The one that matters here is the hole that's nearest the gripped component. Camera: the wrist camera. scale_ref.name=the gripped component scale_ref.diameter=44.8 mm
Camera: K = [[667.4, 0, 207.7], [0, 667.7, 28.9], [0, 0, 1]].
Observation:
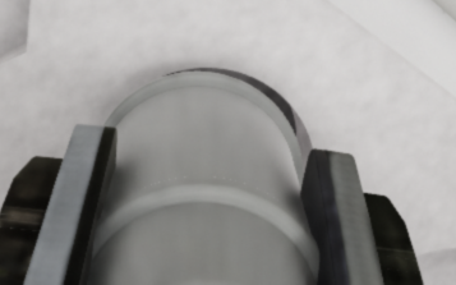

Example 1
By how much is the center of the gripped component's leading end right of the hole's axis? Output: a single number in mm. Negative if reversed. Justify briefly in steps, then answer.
Leading end at (196,172), hole at (205,176)
Gap along the axis ≈ 5.4 mm
Pushed straight in, it lands at (195,163)
Its miss has a component of 8.4 px left
Scale that way ≈ 4.5 px/mm
Offset = 8.4 / 4.5 = 1.9 mm
Answer: -1.9

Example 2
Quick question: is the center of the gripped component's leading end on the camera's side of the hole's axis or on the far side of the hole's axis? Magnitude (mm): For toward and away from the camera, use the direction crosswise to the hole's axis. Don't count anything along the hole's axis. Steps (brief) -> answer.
Leading end at (196,172), hole at (205,176)
Gap along the axis ≈ 5.4 mm
Pushed straight in, it lands at (195,163)
Its miss has a component of 14.1 px towards the camera
Scale that way ≈ 4.29 px/mm
Offset = 14.1 / 4.29 = 3.3 mm
Answer: Camera's side, 3.3 mm
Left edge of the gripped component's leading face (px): (91,182)
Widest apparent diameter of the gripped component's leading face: 209 px
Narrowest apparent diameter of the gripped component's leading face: 198 px
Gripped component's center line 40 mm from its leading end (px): (200,267)
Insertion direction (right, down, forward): [-0.05, -0.16, 0.99]
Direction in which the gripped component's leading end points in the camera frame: [-0.03, -0.16, 0.99]
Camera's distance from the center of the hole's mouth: 15.2 cm
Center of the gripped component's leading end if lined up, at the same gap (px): (206,185)
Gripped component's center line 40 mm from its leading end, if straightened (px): (204,268)
